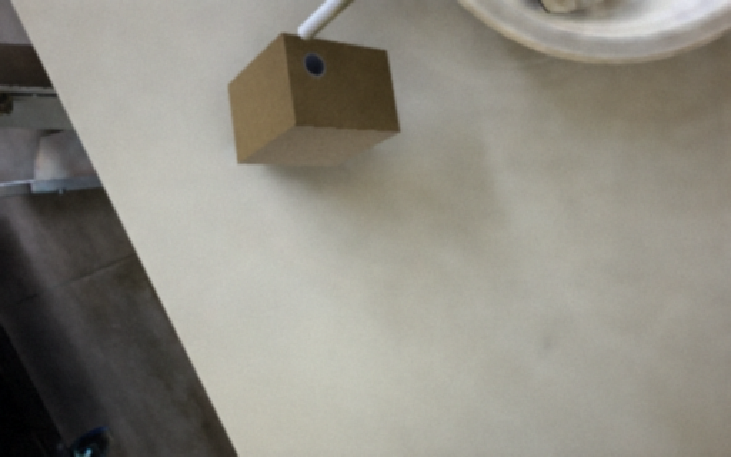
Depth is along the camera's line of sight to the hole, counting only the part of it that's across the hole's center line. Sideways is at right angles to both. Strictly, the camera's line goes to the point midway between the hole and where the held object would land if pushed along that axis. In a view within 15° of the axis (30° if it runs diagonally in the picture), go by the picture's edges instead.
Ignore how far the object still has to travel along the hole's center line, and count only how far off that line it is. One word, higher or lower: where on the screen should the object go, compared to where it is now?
lower
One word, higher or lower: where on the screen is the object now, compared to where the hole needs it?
higher
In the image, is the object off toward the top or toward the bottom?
Top
